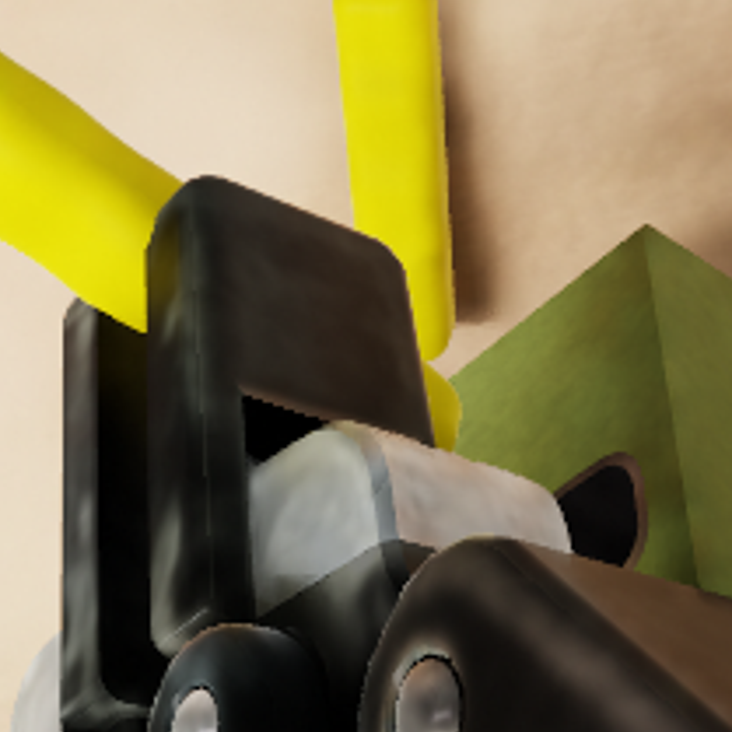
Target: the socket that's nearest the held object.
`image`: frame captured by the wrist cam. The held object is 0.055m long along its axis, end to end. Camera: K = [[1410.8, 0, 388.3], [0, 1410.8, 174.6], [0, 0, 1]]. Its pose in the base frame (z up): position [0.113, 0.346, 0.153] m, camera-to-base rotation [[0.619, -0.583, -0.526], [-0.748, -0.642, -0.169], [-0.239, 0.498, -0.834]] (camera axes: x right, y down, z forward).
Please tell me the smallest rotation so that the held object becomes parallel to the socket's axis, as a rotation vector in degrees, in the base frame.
[10, 0, 0]

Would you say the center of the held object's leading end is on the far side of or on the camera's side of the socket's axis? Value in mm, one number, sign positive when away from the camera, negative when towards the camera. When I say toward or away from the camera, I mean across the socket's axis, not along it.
6

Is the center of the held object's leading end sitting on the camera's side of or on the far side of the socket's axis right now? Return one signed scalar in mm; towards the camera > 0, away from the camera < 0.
-6

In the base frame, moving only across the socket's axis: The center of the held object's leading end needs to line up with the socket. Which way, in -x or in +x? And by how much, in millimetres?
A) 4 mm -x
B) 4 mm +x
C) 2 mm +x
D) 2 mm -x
B

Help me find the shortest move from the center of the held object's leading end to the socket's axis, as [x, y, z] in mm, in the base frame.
[4.3, -1.1, 4.0]

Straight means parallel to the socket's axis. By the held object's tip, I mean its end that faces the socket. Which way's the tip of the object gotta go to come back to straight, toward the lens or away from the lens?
Away

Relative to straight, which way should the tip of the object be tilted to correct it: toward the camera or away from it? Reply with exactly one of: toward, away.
away

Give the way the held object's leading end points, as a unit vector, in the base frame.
[0.00, -1.00, -0.09]

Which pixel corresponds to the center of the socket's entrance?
(586, 534)

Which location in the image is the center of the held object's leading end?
(433, 456)

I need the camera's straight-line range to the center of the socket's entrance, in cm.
12.7 cm

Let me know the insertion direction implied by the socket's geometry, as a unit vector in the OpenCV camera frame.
[0.79, 0.48, 0.39]

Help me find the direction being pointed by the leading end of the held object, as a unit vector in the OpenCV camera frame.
[0.77, 0.59, 0.24]

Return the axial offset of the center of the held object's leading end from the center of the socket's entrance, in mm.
14 mm

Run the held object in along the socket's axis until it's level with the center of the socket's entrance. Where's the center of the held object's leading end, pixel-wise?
(549, 517)

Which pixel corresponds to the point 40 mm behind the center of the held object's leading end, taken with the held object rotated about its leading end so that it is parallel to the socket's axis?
(25, 240)
